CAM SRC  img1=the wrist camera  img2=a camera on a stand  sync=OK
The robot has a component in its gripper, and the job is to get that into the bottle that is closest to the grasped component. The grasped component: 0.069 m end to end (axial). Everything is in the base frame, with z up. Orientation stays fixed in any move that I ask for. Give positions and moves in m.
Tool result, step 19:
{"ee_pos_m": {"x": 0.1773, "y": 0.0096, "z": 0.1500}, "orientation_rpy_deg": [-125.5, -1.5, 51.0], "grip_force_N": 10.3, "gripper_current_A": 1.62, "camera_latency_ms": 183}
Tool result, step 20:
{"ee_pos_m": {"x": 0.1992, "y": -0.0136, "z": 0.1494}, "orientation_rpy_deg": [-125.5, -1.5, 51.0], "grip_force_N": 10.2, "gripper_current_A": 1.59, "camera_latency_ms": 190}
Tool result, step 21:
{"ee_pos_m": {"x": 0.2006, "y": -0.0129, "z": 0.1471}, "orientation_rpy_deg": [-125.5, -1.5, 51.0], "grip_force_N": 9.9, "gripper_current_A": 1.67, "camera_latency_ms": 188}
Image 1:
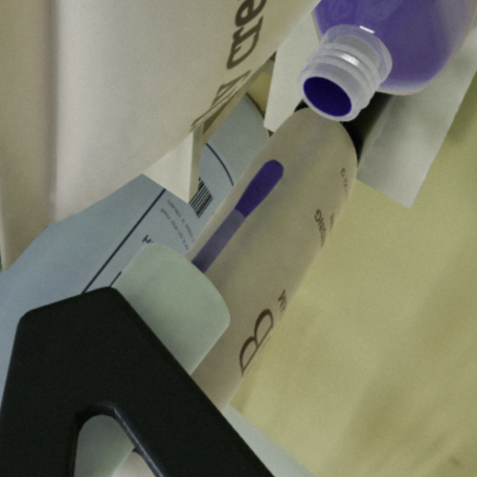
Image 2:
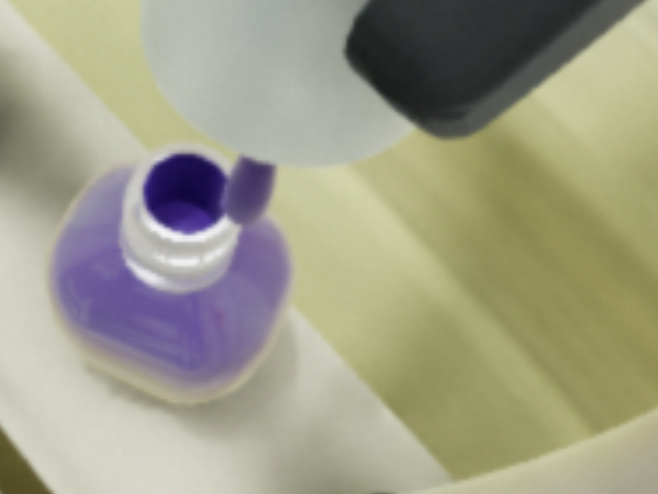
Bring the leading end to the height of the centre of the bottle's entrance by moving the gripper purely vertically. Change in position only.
{"x": 0.0000, "y": 0.0000, "z": -0.0127}
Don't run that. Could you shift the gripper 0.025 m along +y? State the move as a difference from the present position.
{"x": 0.0000, "y": 0.0250, "z": 0.0000}
